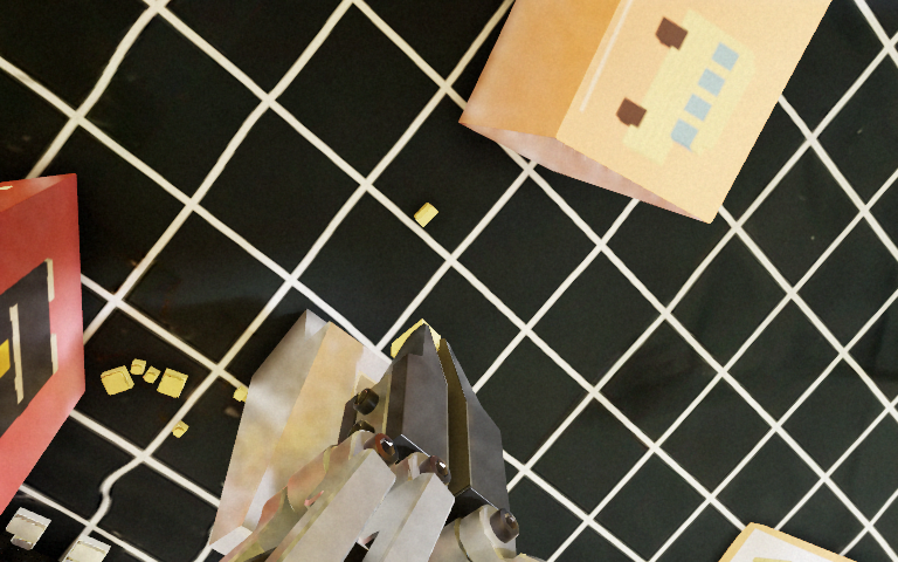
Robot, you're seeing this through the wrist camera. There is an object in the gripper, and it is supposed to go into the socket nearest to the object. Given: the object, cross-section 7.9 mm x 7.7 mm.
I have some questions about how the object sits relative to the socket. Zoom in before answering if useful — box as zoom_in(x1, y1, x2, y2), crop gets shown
zoom_in(300, 280, 470, 450)
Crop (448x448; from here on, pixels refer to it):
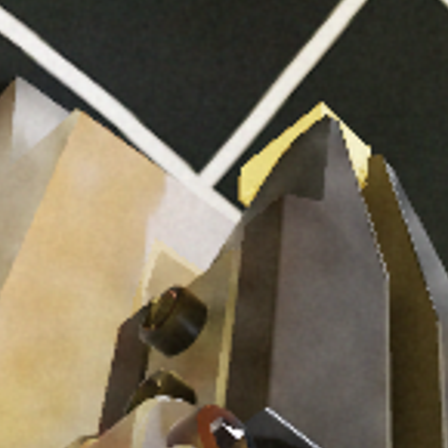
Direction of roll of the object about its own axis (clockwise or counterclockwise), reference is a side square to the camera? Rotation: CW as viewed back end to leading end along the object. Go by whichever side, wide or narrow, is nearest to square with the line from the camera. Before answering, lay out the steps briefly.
Across its leading end, its midline runs from [240, 187] to [290, 232]
Square to the camera, that would run from [242, 181] to [288, 238]
So it's rolled about 25° counterclockwise
So: Counterclockwise
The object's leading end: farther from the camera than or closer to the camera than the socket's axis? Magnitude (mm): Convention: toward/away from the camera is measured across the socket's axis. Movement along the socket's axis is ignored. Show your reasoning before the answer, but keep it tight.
Leading end at [265, 209], socket at [183, 306]
Gap along the axis ≈ 18.2 mm
Pushed straight in, it lands at [163, 284]
Its miss has a component of 3.7 px closer to the camera
Scale that way ≈ 6.4 px/mm
Offset = 3.7 / 6.4 = 0.6 mm
So: Closer, 0.6 mm
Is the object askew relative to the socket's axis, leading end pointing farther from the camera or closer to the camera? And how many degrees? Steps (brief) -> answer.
Leading end at [265, 209]
10 mm back along its center line: [335, 153]
If it were straight, that would be at [326, 165]
The difference has a component of 18.5 px farther from the camera
At about 5.91 px/mm, that's 18.5 / 5.91 = 3.1 mm
Its back end leans asin(3.1 / 10) = 18° that way, so its leading end points closer to the camera
So: Closer, 18°
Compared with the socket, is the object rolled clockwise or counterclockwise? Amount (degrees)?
Clockwise, 1°
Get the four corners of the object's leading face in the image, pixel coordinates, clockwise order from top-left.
[240, 167], [290, 212], [290, 253], [239, 207]
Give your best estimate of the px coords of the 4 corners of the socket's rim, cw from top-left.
[160, 248], [228, 296], [207, 366], [136, 317]
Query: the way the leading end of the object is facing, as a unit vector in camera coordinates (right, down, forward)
[-0.75, 0.61, 0.24]
